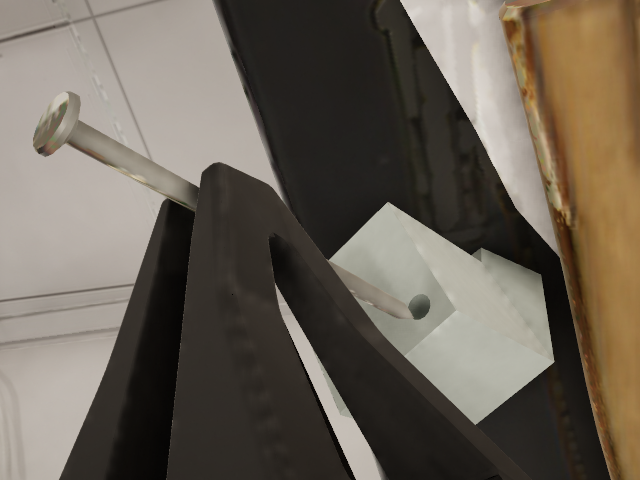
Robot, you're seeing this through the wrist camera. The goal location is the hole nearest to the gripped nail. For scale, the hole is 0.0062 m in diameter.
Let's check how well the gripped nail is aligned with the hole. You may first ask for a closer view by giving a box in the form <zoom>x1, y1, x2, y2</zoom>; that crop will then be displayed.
<zoom>300, 250, 450, 400</zoom>
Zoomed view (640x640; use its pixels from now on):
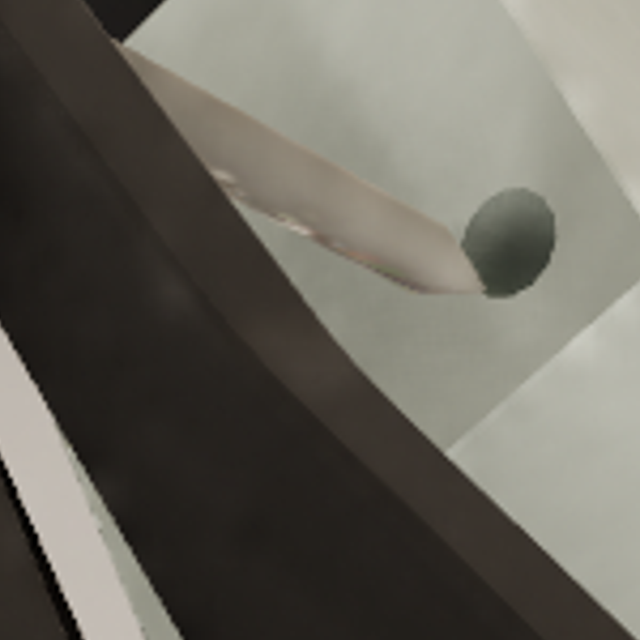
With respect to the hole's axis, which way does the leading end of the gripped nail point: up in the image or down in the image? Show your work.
Leading end at [478, 287]
20 mm back along its center line: [237, 155]
If it were straight, that would be at [233, 169]
The difference has a component of 14.1 px up in the image
At about 21.06 px/mm, that's 14.1 / 21.06 = 0.7 mm
Its back end leans asin(0.7 / 20) = 2° that way, so its leading end points down in the image
=> down
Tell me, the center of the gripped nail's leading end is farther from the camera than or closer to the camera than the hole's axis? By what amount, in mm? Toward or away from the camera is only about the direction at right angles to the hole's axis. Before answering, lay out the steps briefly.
Leading end at [478, 287], hole at [508, 242]
Gap along the axis ≈ 3.8 mm
Pushed straight in, it lands at [520, 307]
Its miss has a component of 39.8 px closer to the camera
Scale that way ≈ 14.81 px/mm
Offset = 39.8 / 14.81 = 2.7 mm
=> closer, 2.7 mm
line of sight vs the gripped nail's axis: 40°
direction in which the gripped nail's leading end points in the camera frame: [0.66, 0.39, 0.64]
